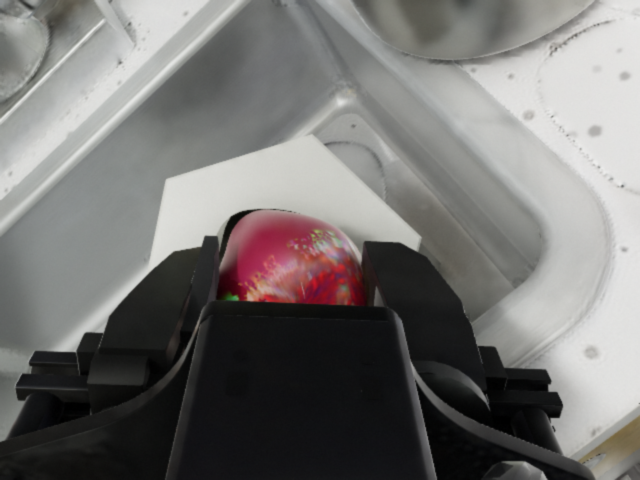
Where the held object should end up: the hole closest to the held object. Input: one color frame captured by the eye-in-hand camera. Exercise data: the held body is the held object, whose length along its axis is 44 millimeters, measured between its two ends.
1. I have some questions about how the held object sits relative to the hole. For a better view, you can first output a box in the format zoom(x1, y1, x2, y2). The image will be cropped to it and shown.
zoom(140, 140, 460, 460)
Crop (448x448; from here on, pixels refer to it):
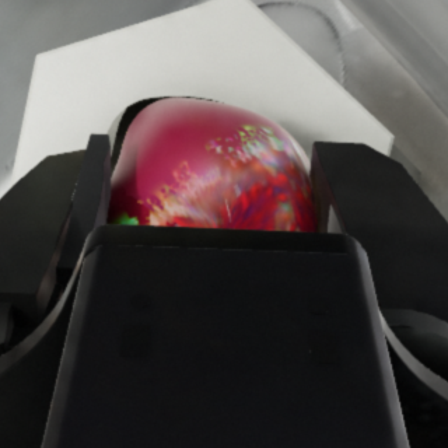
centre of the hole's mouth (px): x=194, y=198
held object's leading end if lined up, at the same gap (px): x=194, y=200
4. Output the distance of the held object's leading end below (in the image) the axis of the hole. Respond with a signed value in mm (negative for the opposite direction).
-1.1
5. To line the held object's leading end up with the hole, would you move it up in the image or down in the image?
down
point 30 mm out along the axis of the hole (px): x=189, y=233
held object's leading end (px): x=211, y=194
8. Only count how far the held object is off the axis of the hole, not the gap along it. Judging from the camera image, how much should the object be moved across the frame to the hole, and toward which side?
3.4 mm toward the left
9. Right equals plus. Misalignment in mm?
3.4 mm
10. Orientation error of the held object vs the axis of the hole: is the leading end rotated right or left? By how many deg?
1° left
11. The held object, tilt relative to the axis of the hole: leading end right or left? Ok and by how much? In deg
1° left
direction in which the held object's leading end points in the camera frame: [-0.04, -0.11, 0.99]
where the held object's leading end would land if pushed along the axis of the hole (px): x=211, y=192
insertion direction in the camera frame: [-0.03, -0.13, 0.99]
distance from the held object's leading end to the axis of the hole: 3.6 mm
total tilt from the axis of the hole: 2°
